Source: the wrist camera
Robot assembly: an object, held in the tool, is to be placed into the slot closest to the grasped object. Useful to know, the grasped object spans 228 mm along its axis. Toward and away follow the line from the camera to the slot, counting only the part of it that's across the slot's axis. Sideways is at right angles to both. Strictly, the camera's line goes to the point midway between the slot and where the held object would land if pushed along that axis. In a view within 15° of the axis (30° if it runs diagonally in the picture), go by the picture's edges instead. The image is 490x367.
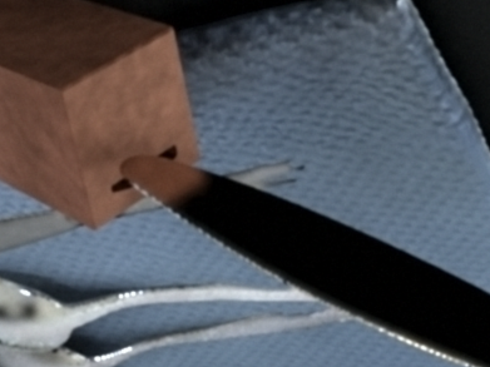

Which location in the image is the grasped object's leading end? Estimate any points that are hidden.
(125, 160)
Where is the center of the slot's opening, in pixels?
(145, 172)
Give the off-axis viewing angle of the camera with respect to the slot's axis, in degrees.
43.9°
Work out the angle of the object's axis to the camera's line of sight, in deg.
42.9°
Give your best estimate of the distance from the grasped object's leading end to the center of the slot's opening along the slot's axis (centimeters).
0.37 cm
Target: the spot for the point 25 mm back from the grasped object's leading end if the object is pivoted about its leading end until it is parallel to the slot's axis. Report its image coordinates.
(205, 196)
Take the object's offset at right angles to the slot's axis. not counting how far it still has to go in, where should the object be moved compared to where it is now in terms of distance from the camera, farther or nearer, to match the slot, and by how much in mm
farther, 10.2 mm
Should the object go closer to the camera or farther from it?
Farther
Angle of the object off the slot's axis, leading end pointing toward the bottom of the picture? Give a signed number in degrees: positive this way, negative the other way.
-1.2
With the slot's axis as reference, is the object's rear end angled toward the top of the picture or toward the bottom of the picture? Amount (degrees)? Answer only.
down, 1.2°
